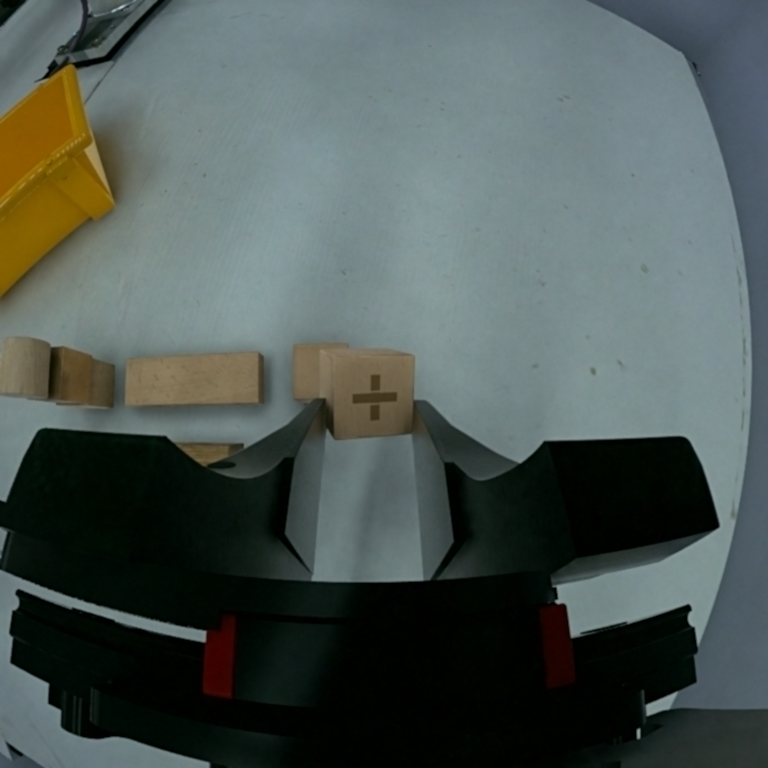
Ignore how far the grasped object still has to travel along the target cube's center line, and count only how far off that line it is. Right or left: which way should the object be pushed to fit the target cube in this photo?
It should be pushed to the left.
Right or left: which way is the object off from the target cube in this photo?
It's off to the right.
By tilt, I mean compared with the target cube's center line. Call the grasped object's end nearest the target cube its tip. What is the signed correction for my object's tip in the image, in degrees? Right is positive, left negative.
14°
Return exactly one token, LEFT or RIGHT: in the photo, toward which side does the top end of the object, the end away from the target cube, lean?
RIGHT
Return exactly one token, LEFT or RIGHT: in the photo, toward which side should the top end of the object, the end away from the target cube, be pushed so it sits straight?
LEFT
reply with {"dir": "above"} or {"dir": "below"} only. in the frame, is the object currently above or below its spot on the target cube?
{"dir": "below"}
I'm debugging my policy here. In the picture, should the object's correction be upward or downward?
Upward
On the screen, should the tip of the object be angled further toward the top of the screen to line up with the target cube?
No
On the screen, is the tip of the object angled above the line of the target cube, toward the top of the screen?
Yes
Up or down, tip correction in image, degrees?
Down 16°
